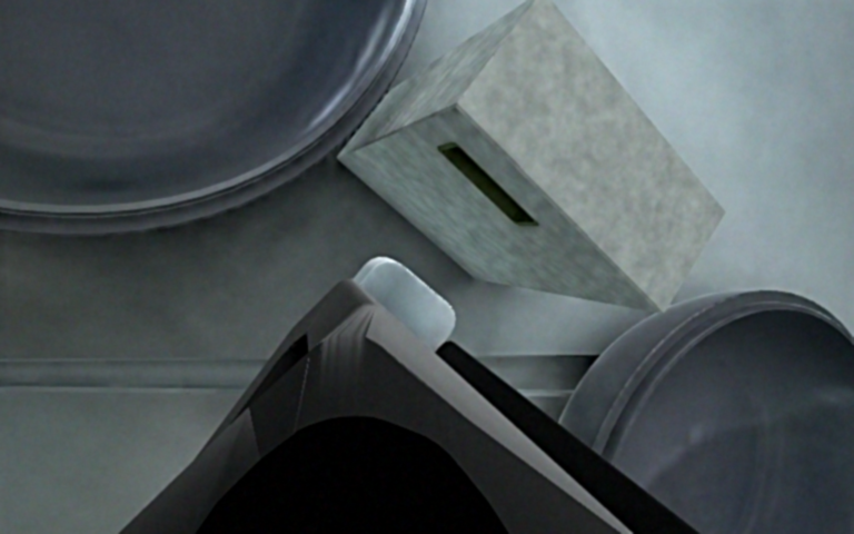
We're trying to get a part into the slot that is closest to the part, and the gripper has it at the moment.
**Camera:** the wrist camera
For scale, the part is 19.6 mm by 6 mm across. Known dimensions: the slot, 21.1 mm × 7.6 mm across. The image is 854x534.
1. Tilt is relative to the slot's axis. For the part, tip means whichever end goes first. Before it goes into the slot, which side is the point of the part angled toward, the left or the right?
It's angled toward the right.

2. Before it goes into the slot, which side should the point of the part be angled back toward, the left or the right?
It should be angled back toward the left.

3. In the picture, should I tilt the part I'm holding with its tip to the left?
Yes

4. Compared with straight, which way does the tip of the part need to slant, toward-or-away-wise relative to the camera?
Away from the camera

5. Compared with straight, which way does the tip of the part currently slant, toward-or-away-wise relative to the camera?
Toward the camera

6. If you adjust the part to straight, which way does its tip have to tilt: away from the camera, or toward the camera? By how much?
Away from the camera, 4 degrees
